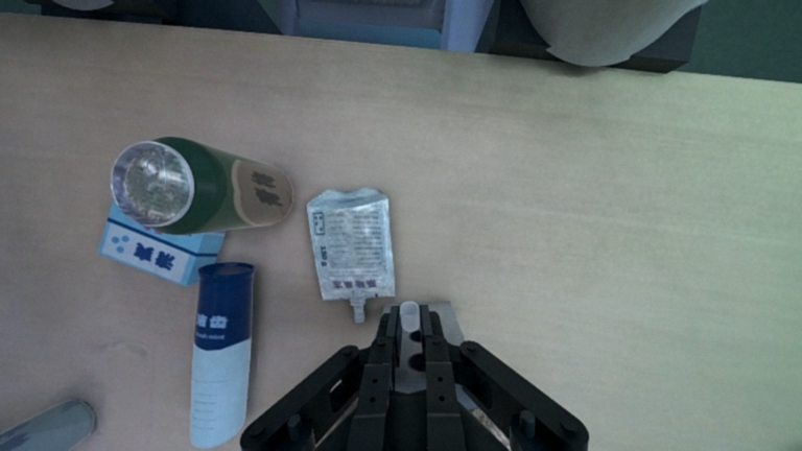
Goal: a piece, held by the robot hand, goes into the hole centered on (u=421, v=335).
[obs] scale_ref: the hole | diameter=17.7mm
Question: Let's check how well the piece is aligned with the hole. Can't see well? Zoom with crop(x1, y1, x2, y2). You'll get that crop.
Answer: crop(370, 290, 480, 400)
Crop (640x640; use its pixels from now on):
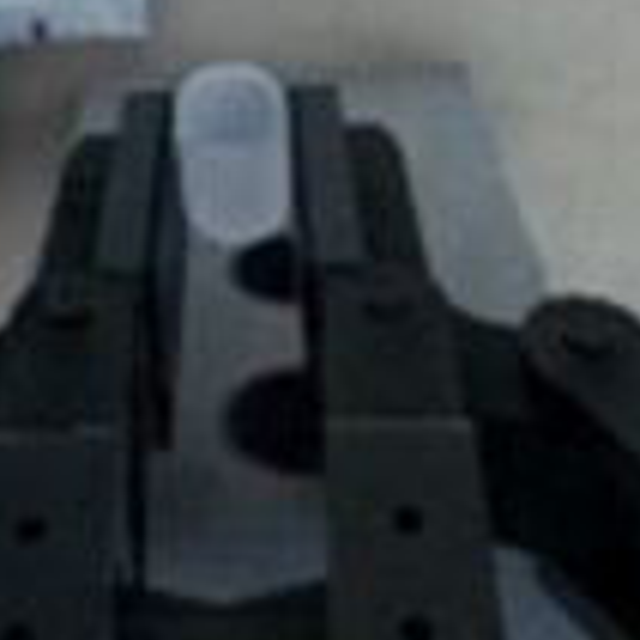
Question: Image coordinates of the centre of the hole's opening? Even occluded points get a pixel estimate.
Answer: (298, 266)
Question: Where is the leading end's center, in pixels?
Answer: (237, 204)
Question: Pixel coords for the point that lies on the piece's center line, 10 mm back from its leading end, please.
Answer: (232, 149)
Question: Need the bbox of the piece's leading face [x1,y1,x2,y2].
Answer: [184, 161, 291, 251]
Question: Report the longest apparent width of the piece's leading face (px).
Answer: 107 px
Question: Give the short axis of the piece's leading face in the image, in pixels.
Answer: 90 px
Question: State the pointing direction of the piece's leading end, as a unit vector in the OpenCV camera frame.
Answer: [0.08, 0.88, 0.46]
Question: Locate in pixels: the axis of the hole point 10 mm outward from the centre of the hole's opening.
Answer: (293, 195)
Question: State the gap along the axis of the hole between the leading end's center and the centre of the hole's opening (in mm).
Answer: 14 mm
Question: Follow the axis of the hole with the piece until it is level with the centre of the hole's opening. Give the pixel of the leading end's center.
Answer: (244, 305)
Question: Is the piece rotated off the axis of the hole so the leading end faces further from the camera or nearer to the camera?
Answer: further
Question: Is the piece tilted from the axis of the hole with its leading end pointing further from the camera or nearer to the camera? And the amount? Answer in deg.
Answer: further, 24°
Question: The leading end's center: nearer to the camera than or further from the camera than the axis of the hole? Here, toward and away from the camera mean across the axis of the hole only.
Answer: nearer
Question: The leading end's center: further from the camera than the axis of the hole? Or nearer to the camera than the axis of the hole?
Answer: nearer
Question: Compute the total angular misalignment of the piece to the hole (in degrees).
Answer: 24°
